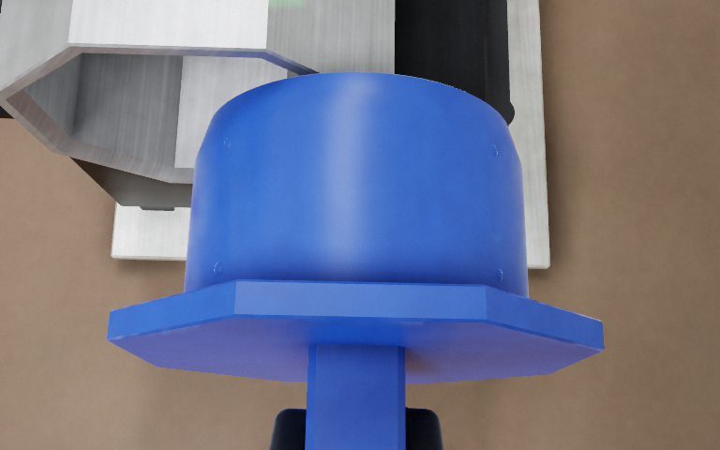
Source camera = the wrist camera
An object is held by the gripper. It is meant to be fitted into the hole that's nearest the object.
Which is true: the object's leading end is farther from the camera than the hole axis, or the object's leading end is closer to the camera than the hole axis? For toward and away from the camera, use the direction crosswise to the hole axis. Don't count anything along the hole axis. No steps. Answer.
Closer

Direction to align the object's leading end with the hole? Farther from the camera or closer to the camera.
Farther

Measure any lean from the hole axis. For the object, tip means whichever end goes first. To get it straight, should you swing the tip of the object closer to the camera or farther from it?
closer
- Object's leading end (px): [359, 143]
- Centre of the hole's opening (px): [206, 132]
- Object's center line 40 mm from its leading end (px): [354, 411]
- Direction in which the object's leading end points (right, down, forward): [0.02, -0.95, 0.30]
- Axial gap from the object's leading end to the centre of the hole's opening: 2.7 mm
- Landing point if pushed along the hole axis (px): [359, 126]
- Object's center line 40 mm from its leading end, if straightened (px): [354, 411]
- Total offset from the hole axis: 24.6 mm
